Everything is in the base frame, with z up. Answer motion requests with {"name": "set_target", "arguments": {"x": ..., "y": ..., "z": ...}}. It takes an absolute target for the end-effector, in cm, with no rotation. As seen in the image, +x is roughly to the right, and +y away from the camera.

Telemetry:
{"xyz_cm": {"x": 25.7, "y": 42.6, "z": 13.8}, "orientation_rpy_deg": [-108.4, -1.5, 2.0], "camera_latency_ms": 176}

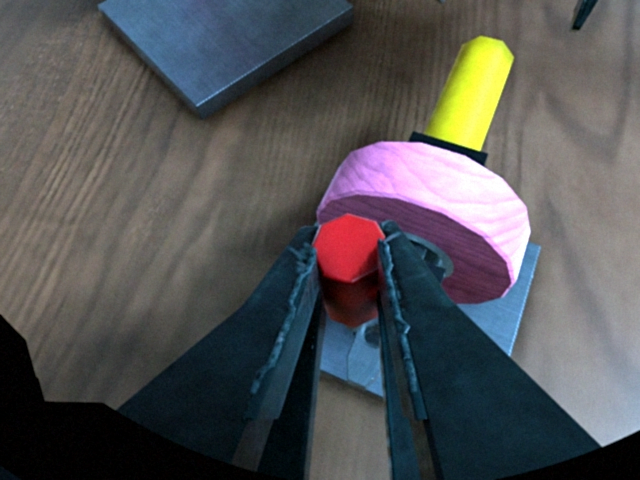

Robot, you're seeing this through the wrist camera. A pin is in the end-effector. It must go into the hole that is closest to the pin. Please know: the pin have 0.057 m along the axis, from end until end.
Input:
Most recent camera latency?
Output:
176 ms

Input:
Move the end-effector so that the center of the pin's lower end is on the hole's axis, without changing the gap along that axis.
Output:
{"name": "set_target", "arguments": {"x": 26.3, "y": 42.6, "z": 13.8}}

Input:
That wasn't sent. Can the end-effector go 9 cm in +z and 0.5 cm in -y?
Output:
{"name": "set_target", "arguments": {"x": 25.7, "y": 42.1, "z": 22.8}}
